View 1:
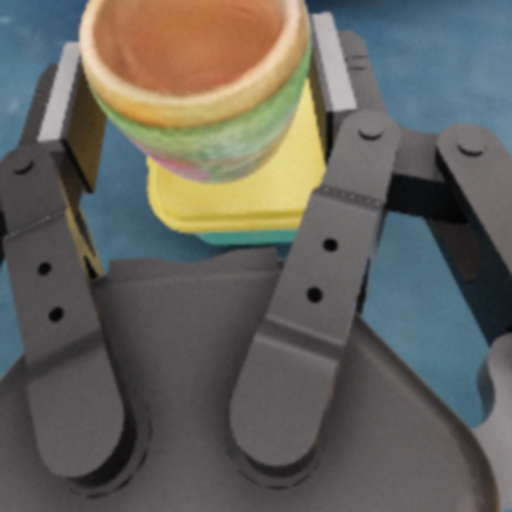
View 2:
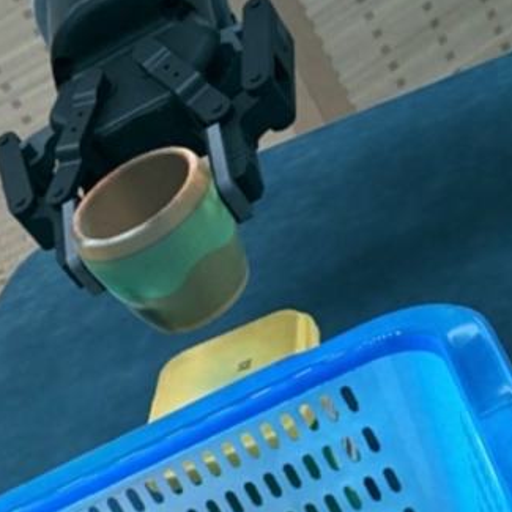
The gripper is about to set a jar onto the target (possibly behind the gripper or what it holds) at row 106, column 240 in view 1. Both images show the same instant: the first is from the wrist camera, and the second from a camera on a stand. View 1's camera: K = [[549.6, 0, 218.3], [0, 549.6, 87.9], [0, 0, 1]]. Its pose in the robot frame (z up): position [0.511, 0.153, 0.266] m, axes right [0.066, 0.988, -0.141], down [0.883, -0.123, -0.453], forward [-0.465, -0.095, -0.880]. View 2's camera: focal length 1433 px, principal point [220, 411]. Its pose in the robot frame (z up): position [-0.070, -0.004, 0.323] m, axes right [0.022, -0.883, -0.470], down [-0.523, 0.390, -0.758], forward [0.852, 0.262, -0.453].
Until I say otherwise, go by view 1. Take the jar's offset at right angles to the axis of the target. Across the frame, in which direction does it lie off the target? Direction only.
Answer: left
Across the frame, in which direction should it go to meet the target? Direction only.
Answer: right
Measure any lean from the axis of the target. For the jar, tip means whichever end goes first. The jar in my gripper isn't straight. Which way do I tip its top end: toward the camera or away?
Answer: Toward the camera.
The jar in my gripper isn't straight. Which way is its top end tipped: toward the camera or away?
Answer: Away from the camera.
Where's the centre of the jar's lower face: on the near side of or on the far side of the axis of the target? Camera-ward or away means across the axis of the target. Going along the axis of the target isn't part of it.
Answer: near side
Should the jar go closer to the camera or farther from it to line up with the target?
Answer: Farther
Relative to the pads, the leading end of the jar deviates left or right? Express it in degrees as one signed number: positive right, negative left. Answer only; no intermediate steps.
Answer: 1
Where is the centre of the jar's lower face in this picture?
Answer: [218, 123]
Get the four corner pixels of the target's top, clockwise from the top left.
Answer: [160, 23], [317, 9], [338, 209], [151, 218]
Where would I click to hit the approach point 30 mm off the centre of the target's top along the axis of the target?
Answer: [230, 69]
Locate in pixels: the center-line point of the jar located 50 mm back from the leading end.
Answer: [190, 18]
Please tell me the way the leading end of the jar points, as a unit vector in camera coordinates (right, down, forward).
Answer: [0.14, 0.58, 0.80]
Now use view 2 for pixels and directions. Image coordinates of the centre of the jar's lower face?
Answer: [200, 295]
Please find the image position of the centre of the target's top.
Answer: [222, 383]
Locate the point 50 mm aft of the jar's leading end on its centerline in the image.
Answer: [136, 200]
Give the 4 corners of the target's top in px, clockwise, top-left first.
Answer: [161, 359], [300, 300], [294, 410], [137, 473]
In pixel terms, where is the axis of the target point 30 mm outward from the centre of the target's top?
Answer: [185, 323]
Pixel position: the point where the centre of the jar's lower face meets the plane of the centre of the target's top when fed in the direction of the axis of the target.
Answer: [235, 353]
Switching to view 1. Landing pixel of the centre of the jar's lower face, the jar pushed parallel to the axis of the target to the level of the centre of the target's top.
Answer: [229, 155]
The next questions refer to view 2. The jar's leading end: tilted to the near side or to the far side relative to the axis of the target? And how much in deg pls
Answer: far side, 8 degrees
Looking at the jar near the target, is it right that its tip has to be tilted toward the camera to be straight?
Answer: Yes
